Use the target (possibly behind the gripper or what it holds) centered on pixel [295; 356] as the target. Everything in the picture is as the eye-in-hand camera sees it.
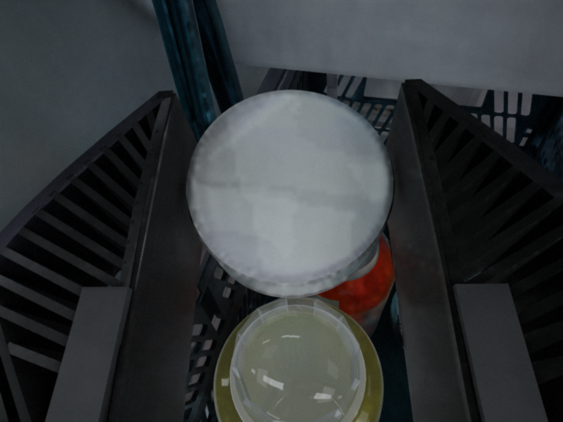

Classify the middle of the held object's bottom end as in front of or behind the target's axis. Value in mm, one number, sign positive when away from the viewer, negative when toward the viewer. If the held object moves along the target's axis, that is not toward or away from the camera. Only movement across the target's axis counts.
22.7

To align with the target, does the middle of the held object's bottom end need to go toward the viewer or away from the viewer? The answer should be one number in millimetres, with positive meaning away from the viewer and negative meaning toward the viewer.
-22.7

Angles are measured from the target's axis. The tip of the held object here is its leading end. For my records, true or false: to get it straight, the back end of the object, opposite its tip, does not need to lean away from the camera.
False

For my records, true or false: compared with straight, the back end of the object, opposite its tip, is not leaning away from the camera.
True

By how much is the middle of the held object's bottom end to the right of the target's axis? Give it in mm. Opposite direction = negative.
2.6

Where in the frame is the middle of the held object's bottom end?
(292,207)

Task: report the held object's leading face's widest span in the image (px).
179

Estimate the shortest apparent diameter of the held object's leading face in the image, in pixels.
167

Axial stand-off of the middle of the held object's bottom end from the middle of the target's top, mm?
Can't tell exactly when looking along the axis: roughly 25 to 36 mm. A side view would help.

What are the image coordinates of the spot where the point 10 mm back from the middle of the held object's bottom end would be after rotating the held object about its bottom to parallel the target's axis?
(290,177)

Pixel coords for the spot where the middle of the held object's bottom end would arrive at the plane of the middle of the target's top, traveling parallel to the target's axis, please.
(297,276)

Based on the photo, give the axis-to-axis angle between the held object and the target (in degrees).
16
